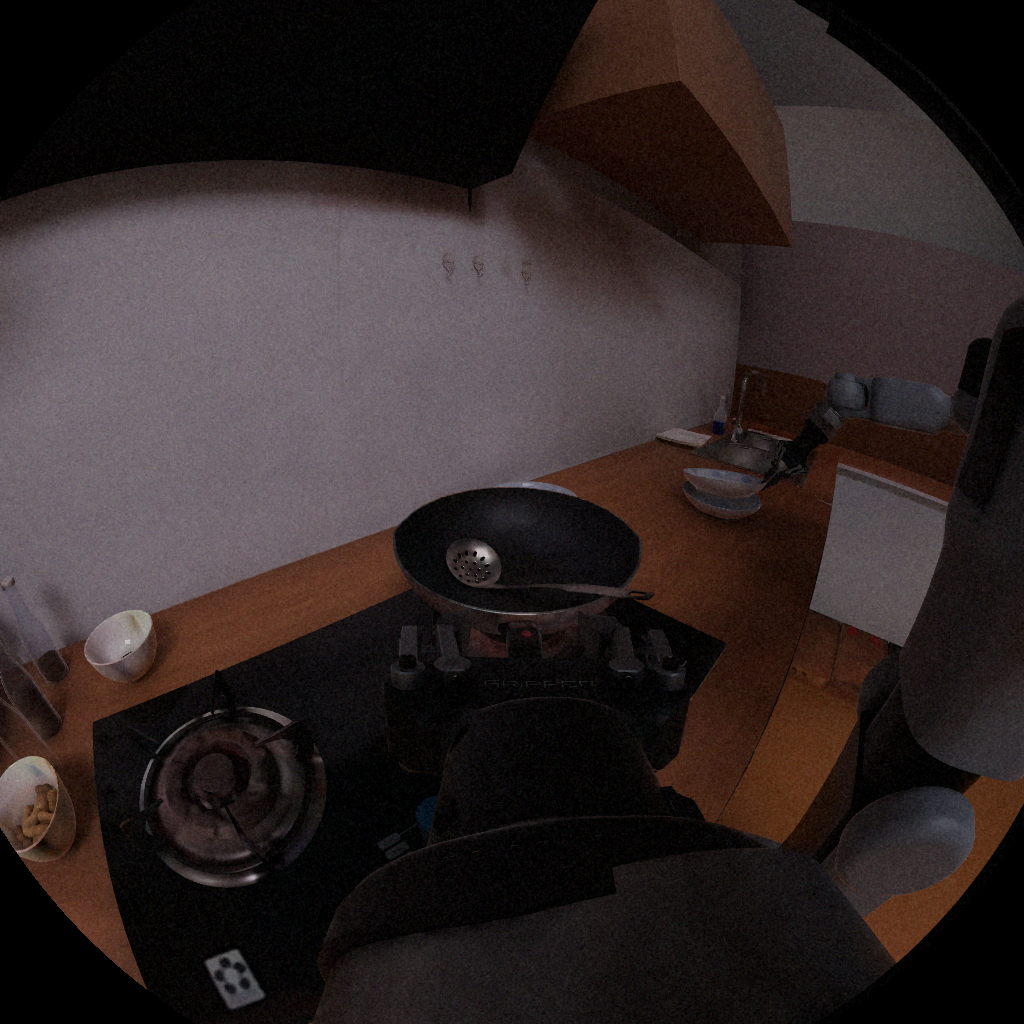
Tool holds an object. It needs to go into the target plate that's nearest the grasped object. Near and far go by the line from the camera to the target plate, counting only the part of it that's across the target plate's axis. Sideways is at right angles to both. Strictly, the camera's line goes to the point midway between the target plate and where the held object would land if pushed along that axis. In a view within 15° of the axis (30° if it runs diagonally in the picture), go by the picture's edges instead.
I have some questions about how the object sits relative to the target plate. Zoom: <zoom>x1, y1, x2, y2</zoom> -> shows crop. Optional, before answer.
<zoom>630, 400, 780, 550</zoom>
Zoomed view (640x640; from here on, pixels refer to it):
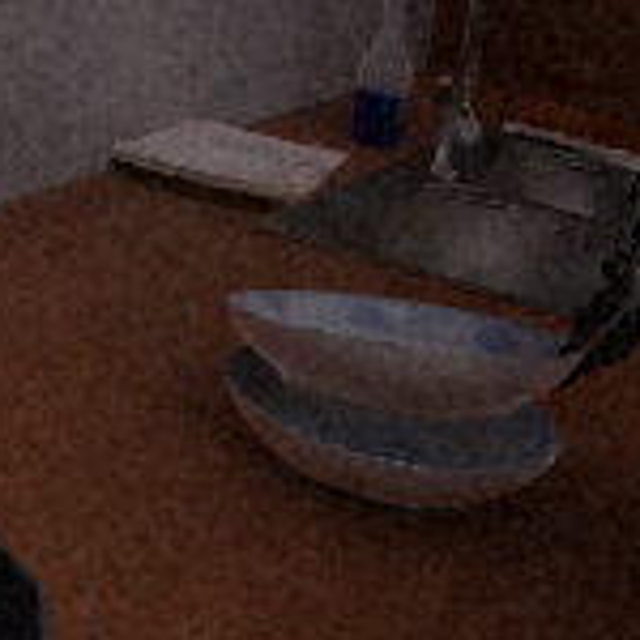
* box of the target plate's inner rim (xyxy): [229, 338, 556, 470]
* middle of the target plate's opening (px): x=394, y=399
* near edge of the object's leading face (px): x=390, y=415
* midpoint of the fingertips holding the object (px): x=544, y=389

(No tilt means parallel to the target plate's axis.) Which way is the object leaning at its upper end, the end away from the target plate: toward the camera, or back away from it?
Back away from it

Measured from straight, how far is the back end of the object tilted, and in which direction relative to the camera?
8.8°, away from the camera
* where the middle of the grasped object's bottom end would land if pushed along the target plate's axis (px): x=391, y=418
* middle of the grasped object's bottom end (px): x=396, y=396
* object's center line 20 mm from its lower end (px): x=400, y=360

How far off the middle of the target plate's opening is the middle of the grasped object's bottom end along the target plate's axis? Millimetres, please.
Hard to tell from this far: probably 0 to 103 mm. A closer look would help.
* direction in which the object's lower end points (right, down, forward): [-0.03, 0.97, 0.25]
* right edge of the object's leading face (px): x=509, y=414
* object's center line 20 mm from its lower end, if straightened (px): x=403, y=361

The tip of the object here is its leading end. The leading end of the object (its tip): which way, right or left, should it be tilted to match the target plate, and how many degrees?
Left, 4.6°

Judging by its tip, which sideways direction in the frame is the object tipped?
Right
